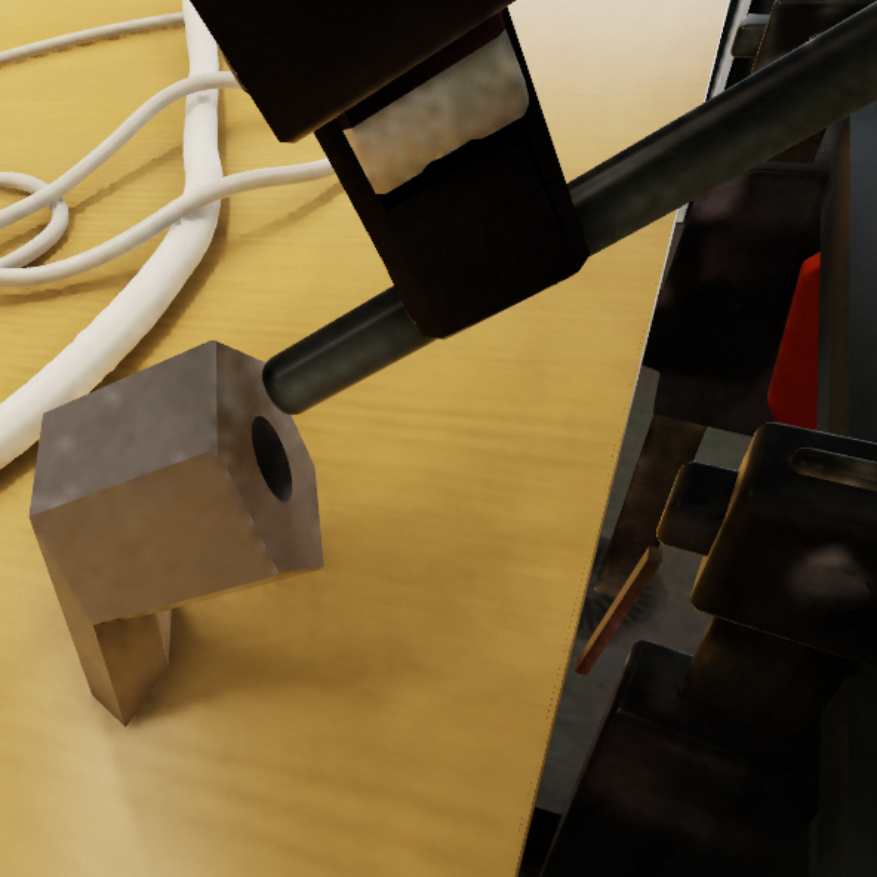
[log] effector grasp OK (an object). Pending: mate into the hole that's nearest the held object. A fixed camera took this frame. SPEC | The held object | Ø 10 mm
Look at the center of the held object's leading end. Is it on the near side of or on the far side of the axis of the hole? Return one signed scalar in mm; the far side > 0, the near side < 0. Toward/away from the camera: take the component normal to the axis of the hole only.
-0.4
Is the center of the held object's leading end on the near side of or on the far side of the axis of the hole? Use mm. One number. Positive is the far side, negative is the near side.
-0.4
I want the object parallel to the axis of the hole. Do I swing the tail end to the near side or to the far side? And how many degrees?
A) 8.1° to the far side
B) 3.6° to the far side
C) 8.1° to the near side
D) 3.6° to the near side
D
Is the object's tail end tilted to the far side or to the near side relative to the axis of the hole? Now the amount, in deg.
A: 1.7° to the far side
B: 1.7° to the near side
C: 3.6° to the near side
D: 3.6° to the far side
D
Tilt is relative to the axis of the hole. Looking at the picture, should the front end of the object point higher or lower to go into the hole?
higher
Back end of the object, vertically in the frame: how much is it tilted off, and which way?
8.5°, up
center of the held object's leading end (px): (271, 394)
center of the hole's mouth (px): (272, 458)
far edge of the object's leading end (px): (278, 392)
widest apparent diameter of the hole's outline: 90 px
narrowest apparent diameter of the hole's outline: 30 px
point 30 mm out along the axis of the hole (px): (464, 392)
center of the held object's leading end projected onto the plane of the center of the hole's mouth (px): (251, 401)
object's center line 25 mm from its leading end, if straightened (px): (430, 332)
